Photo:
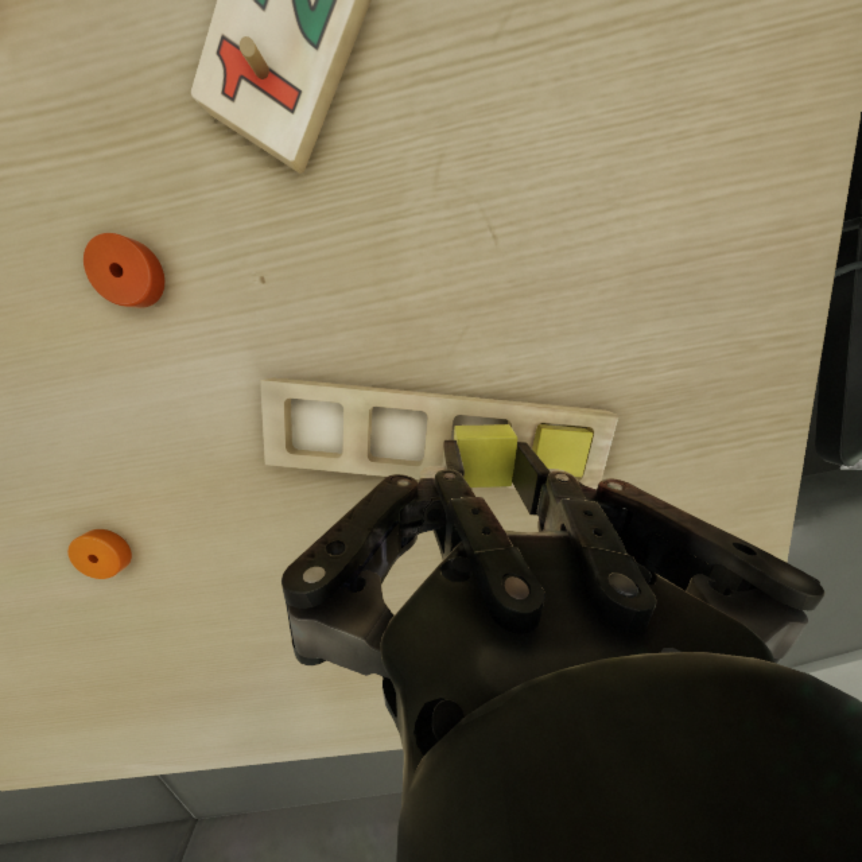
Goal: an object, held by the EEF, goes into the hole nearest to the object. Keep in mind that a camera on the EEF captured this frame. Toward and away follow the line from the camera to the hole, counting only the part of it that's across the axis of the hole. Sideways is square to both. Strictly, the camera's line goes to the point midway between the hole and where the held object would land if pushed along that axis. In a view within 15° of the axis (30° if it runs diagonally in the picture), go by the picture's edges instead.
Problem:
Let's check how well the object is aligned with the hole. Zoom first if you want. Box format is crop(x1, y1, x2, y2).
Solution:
crop(400, 370, 540, 510)
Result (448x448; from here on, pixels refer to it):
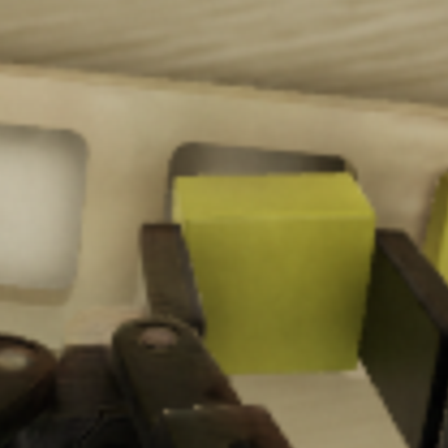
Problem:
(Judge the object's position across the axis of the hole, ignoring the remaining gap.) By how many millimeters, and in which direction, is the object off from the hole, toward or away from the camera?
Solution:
3 mm toward the camera
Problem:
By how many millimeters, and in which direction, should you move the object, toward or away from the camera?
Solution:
3 mm away from the camera
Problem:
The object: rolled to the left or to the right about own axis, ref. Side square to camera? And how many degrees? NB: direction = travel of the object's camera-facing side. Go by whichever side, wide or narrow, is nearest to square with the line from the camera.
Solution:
21 degrees right
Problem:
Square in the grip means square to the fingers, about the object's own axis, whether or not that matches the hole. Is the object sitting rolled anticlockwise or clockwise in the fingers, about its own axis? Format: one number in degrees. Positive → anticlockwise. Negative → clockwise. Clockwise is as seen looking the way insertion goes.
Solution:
2
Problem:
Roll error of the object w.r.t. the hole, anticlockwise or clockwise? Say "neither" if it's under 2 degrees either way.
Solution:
Anticlockwise
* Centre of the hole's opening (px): x=252, y=239
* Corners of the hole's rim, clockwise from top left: x=171, y=139, x=359, y=158, x=328, y=334, x=150, y=316
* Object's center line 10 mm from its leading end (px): x=267, y=278
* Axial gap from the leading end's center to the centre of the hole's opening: 14 mm
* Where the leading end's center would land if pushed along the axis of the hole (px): x=247, y=227
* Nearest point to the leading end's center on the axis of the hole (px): x=262, y=264
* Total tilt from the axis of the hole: 9 degrees
